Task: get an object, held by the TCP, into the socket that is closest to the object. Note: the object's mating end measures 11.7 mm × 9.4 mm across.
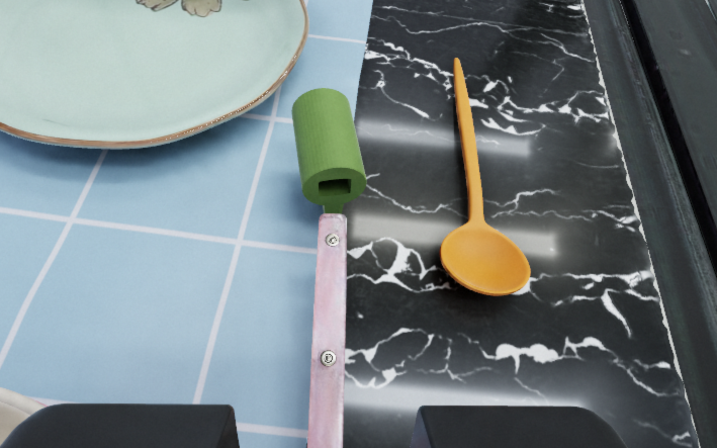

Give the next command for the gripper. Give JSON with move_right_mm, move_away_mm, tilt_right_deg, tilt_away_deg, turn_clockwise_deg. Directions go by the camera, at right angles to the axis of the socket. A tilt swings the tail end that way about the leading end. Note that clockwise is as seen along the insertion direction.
{"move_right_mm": 2.8, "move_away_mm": 0.5, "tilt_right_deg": 10, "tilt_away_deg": -2, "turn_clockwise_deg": 1}
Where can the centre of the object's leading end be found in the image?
[333, 217]
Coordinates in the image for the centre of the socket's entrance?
[334, 187]
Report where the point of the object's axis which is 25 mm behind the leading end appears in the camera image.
[331, 274]
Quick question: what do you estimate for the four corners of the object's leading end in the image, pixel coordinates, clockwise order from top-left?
[319, 212], [346, 212], [345, 223], [320, 222]
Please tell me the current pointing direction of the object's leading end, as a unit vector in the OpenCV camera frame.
[0.00, -0.88, 0.47]
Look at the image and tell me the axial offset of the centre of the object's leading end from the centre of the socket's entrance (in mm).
15.1
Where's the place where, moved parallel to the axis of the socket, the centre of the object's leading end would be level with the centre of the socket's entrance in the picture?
[328, 188]
